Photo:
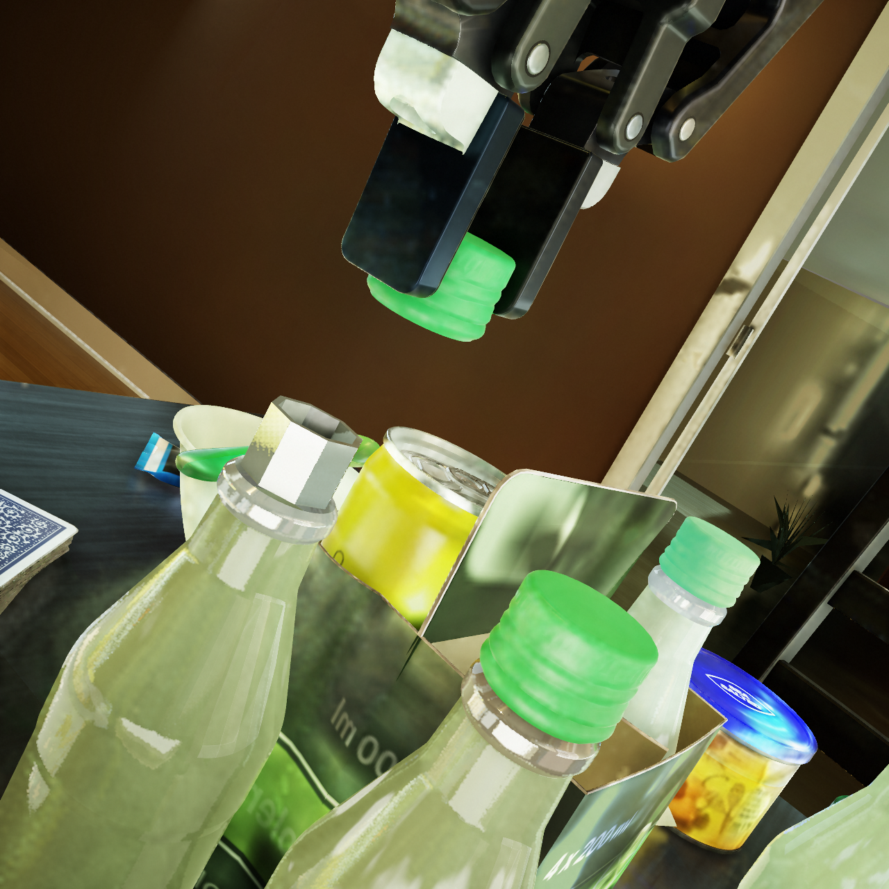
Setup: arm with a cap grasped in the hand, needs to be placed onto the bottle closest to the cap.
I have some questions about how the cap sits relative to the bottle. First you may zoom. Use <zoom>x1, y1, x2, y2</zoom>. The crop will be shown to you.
<zoom>240, 180, 560, 500</zoom>
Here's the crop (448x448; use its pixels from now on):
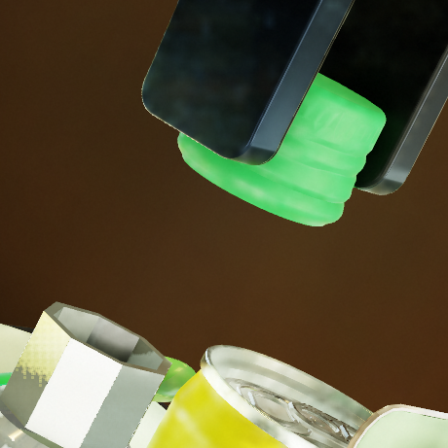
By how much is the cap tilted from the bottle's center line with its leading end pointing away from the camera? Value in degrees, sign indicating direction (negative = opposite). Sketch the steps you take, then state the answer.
If it were straight, the cap would be seen about 84° from end-on
It's seen about 80° from end-on
Its tail end leans 84 - 80 = 4° closer to the camera, so its leading end points farther from the camera
So: +4
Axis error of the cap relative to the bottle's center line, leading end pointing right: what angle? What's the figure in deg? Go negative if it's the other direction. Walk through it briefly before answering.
Leading end at (254, 189)
10 mm back along its center line: (284, 126)
If it were straight, that would be at (287, 127)
The difference has a component of 3.1 px left
At about 7.03 px/mm, that's 3.1 / 7.03 = 0.4 mm
Its tail end leans asin(0.4 / 10) = 2° that way, so its leading end points right
So: +2
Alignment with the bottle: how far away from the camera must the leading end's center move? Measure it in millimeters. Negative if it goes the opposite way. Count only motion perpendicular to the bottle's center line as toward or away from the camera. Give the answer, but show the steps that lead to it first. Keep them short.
Leading end at (254, 189), bottle at (109, 337)
Gap along the axis ≈ 28.1 mm
Pushed straight on, it lands at (165, 354)
Its miss has a component of 11.0 px farther from the camera
Scale that way ≈ 1.72 px/mm
Offset = 11.0 / 1.72 = 6.4 mm
So: -6.4
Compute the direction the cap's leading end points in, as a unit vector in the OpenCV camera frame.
[-0.44, 0.85, 0.29]
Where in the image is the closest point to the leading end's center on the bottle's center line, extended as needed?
(199, 165)
